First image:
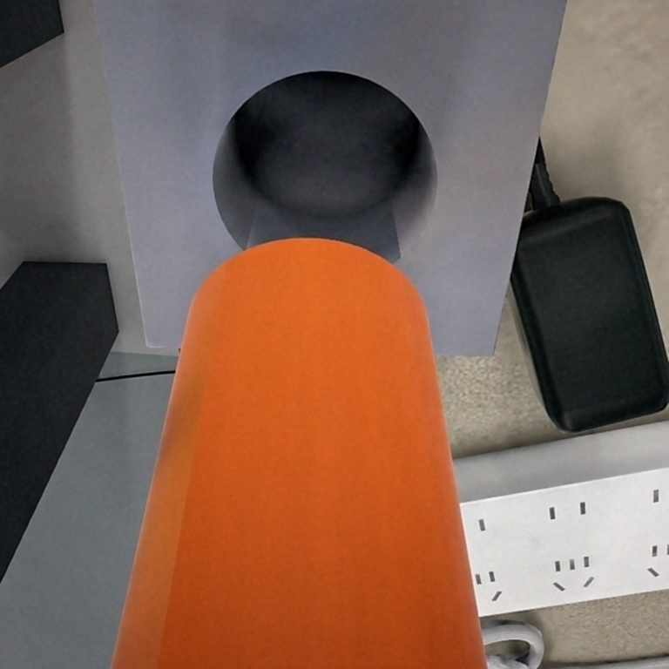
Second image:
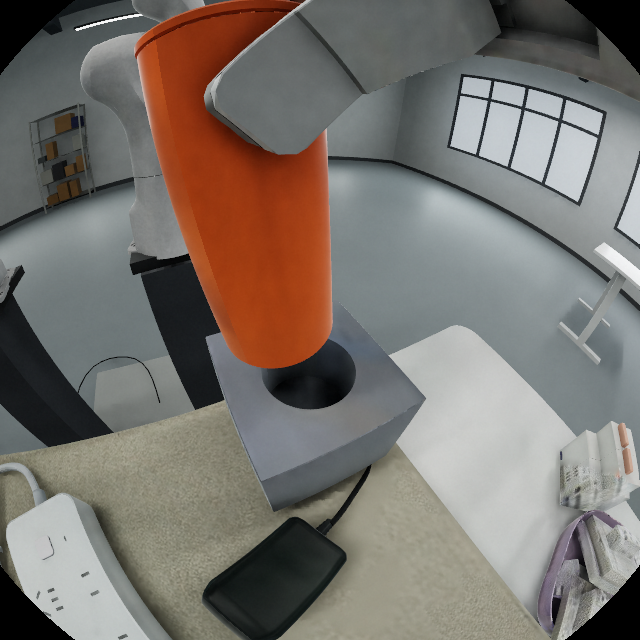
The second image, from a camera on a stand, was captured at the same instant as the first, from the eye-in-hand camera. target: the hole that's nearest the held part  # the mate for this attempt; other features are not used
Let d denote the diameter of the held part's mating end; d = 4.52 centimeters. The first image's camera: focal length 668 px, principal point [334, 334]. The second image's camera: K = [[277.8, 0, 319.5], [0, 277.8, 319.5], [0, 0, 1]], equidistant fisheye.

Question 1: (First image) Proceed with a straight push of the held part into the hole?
Not yet. Tilt the held part's tail end 9 degrees toward the viewer, pivoting on its leading end. Move the held part 2.3 mm to the right and 15.6 mm toward the viewer. Then push it straight in.
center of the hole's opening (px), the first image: [325, 187]
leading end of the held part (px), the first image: [308, 333]
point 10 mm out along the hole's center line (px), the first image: [324, 205]
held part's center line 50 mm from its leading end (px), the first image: [303, 586]
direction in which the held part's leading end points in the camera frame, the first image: [-0.01, -0.69, 0.73]
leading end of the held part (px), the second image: [277, 323]
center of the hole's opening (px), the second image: [308, 368]
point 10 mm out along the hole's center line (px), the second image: [309, 355]
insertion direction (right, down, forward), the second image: [-0.09, 0.75, 0.66]
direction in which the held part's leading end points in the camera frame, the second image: [0.05, 0.69, 0.73]
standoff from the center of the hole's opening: 34.8 mm
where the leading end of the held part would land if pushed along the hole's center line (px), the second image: [278, 374]
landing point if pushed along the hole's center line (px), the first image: [312, 250]
